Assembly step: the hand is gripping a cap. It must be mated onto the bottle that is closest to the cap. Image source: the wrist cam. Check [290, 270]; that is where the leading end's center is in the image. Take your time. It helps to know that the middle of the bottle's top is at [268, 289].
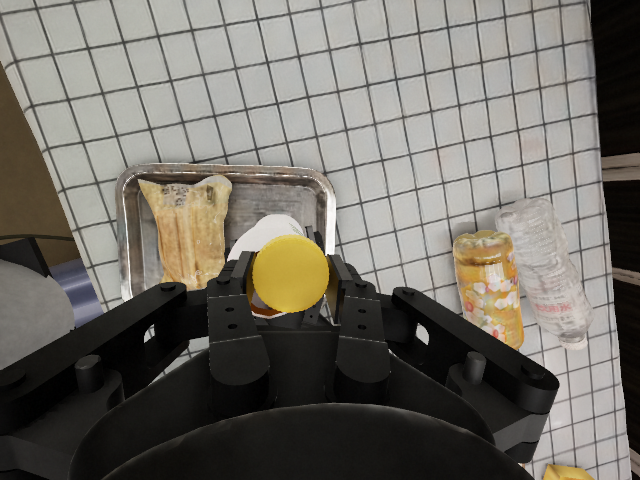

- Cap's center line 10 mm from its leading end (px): [291, 274]
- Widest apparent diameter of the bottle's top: 62 px
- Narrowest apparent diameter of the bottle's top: 58 px
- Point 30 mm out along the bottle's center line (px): [264, 309]
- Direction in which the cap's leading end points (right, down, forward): [-0.12, -0.14, 0.98]
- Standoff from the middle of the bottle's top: 4.6 mm
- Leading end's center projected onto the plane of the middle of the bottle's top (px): [290, 268]
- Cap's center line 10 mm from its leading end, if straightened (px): [291, 275]
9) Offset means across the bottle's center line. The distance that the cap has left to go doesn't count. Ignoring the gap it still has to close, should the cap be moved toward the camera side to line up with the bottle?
No
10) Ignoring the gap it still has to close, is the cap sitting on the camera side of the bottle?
Yes
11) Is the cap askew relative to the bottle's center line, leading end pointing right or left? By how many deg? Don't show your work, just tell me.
0 deg
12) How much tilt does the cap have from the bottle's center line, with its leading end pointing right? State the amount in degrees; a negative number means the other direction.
0
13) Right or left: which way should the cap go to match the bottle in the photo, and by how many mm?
Left, 11.3 mm
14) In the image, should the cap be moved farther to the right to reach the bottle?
No
